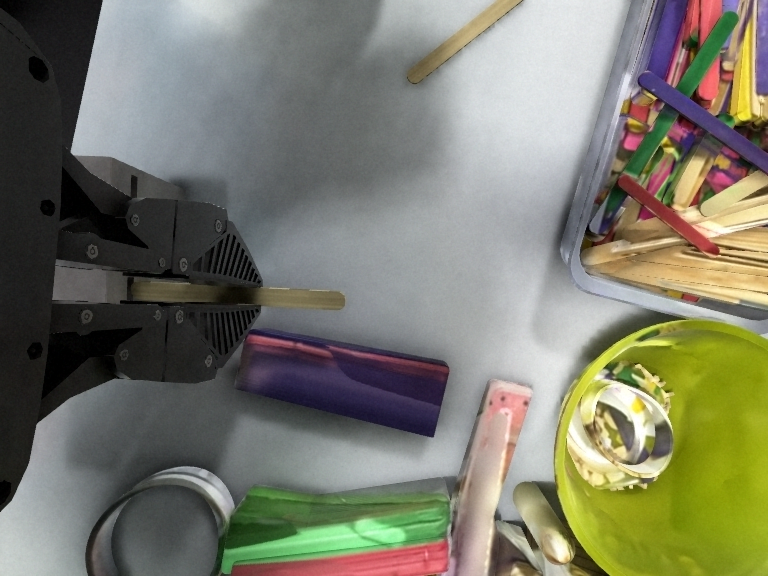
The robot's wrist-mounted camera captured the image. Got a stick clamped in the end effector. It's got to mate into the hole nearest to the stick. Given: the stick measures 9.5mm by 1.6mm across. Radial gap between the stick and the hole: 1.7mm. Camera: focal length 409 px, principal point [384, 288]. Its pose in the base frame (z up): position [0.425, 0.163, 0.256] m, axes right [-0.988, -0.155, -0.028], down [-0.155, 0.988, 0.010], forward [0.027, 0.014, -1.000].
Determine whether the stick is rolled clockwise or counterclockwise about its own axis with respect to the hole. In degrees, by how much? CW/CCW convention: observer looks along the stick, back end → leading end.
counterclockwise, 15.8 degrees

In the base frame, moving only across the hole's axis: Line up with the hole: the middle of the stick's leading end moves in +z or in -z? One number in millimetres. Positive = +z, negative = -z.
-0.1

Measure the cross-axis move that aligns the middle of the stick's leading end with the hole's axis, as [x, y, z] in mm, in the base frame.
[0.0, 0.1, -0.1]

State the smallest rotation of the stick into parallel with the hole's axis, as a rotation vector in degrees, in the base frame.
[0, -2, 0]

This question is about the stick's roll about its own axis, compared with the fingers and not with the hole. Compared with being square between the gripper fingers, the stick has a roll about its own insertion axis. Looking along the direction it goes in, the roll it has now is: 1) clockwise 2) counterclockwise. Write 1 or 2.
2

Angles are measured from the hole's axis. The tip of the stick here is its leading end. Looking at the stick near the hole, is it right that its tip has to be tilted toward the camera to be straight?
Yes

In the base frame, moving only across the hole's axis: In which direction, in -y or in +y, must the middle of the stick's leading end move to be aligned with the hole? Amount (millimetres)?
+y, 0.1 mm

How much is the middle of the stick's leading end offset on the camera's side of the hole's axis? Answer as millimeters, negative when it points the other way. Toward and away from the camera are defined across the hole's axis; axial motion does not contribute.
+0.1

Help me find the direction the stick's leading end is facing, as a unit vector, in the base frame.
[0.99, 0.11, -0.04]
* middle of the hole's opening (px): [130, 290]
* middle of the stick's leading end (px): [131, 289]
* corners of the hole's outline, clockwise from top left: [127, 277], [133, 277], [133, 302], [126, 303]
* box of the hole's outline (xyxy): [126, 277, 133, 303]
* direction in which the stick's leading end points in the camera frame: [-1.00, -0.05, 0.07]
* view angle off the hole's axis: 56.7 degrees
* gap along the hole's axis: 1.0 mm
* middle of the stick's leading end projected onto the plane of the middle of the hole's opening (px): [130, 289]
